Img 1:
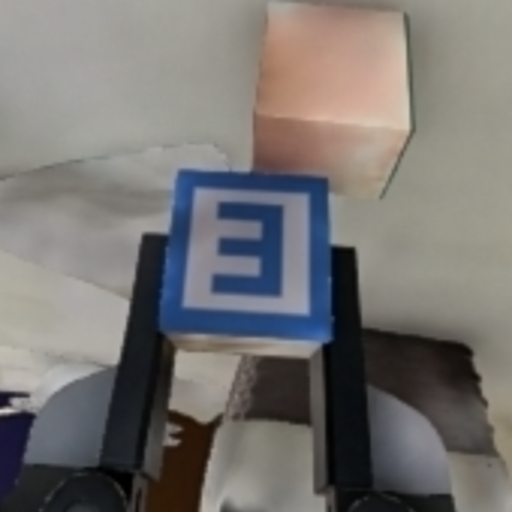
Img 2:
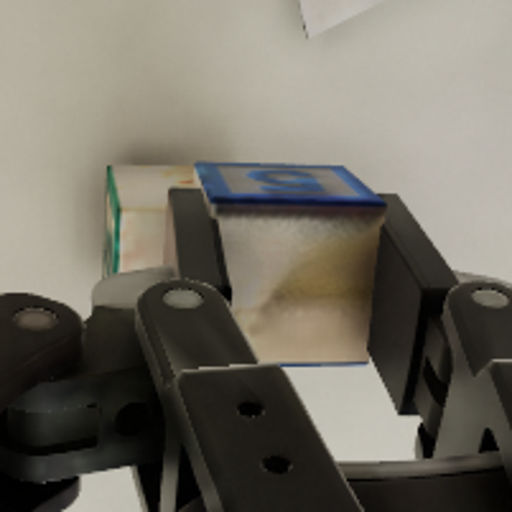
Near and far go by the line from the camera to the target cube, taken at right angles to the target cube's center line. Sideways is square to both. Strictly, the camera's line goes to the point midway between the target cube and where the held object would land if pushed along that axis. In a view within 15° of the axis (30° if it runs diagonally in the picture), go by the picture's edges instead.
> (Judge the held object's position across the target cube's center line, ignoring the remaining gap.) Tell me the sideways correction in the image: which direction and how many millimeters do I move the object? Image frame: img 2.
Left, 16.8 mm
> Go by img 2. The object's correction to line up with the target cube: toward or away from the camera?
Away
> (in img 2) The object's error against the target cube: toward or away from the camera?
Toward
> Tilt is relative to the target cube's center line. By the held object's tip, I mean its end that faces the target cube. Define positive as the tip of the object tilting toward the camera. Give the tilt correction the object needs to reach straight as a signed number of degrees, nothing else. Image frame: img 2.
7
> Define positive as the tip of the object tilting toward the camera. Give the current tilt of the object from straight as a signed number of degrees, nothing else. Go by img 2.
-7
